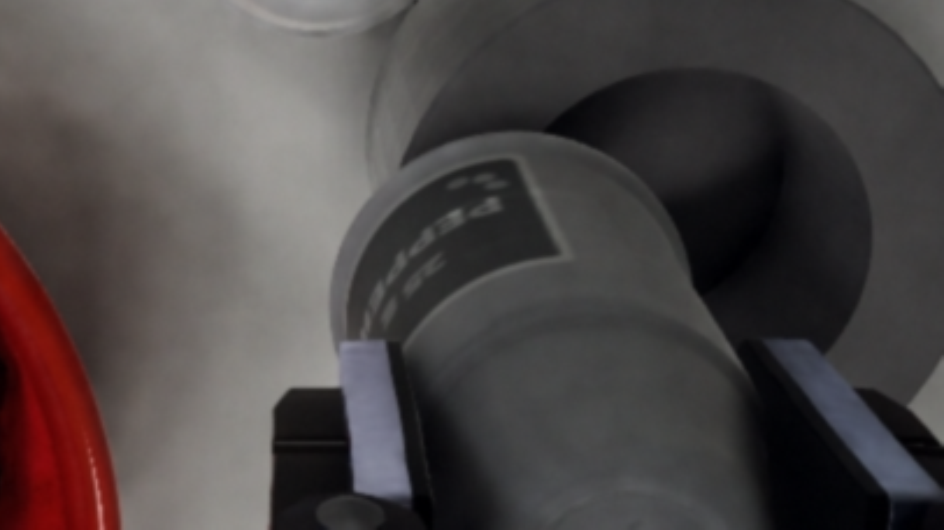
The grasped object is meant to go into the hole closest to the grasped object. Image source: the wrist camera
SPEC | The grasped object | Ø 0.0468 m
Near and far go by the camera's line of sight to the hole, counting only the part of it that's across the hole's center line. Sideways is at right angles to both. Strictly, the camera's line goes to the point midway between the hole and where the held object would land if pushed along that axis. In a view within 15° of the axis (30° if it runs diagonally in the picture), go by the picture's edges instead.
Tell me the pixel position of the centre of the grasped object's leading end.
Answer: [507, 302]
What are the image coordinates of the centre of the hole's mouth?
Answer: [680, 250]
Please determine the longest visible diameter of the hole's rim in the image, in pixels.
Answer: 385 px
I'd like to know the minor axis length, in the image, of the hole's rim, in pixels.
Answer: 350 px
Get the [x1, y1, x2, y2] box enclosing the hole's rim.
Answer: [492, 68, 872, 421]
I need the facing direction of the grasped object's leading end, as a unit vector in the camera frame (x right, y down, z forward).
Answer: [0.04, -0.23, 0.97]
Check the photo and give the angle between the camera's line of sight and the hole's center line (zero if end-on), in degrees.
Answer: 24°
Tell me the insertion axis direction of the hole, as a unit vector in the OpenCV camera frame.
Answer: [0.05, -0.25, 0.97]
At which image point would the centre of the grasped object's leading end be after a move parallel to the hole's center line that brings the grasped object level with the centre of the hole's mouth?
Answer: [501, 287]
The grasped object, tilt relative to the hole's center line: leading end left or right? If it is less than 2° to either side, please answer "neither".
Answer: neither
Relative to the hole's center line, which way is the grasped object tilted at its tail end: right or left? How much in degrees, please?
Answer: right, 1°
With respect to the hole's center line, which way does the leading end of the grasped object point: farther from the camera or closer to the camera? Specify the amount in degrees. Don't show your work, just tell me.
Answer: farther, 1°
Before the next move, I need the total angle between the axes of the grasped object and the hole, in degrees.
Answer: 1°
